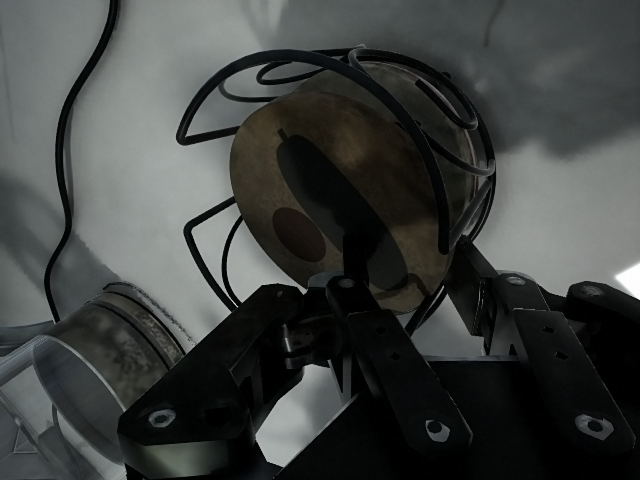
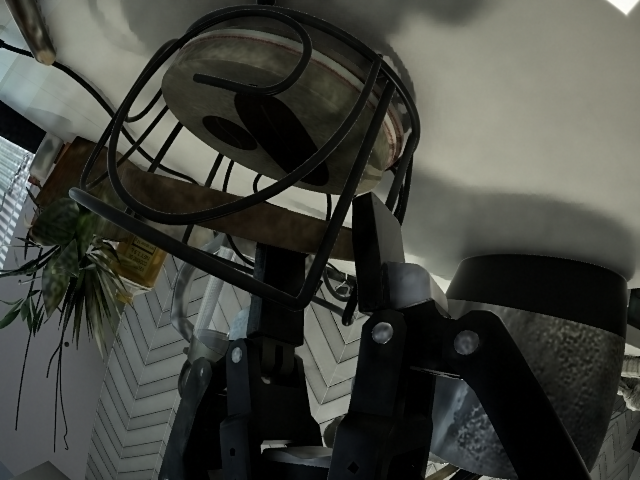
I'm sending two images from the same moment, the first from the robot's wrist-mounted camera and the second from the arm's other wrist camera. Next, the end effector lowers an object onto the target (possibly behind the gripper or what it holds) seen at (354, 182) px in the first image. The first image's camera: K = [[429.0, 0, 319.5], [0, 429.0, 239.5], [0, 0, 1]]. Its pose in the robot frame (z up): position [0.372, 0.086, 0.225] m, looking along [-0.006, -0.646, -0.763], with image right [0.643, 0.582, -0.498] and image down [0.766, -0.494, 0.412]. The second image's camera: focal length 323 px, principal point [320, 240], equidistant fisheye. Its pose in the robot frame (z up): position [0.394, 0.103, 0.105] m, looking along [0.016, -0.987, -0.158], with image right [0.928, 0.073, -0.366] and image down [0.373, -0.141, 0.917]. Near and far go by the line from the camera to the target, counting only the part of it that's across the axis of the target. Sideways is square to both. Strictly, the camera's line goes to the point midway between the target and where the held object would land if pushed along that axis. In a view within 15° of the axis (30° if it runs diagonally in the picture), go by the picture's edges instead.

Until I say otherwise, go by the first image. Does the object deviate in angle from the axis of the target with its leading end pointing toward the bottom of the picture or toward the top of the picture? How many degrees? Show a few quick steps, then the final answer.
Leading end at [337, 209]
10 mm back along its center line: [324, 223]
If it were straight, that would be at [325, 219]
The difference has a component of 3.0 px toward the bottom of the picture
At about 2.53 px/mm, that's 3.0 / 2.53 = 1.2 mm
Its rear end leans asin(1.2 / 10) = 7° that way, so its leading end points toward the top of the picture
So: 7° up

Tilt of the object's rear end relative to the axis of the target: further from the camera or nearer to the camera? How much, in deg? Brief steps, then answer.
Leading end at [337, 209]
10 mm back along its center line: [324, 223]
If it were straight, that would be at [325, 219]
The difference has a component of 4.0 px further from the camera
At about 1.99 px/mm, that's 4.0 / 1.99 = 2.0 mm
Its rear end leans asin(2.0 / 10) = 12° that way, so its leading end points nearer to the camera
So: 12° further

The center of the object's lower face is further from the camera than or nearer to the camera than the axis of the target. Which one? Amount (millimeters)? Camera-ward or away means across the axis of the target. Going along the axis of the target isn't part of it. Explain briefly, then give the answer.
The first image: leading end at [337, 209], target at [354, 182]
The second image: leading end at [250, 200], target at [265, 141]
Let g be the gap along the axis, d the offset away from the first image's camera, and s the offset downward in the first image
s ≈ 5.2 mm
In the first image it looks 12.3 mm out along the axis: 0.53 g + 0.85 d - 0.02 s = 12.3
In the second image it looks 23.1 mm out along the axis: 0.93 g + 0.36 d - 0.07 s = 23.1
Solving: g = 25.8 mm, d = -1.5 mm
So: 1.5 mm nearer
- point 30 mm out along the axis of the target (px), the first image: [322, 205]
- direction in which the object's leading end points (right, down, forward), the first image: [0.54, -0.58, 0.61]
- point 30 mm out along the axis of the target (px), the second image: [234, 206]
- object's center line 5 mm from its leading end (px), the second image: [247, 213]
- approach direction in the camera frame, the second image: [0.37, -0.92, 0.16]
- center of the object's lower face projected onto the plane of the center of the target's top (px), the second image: [277, 144]
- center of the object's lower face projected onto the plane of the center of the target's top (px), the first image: [363, 189]
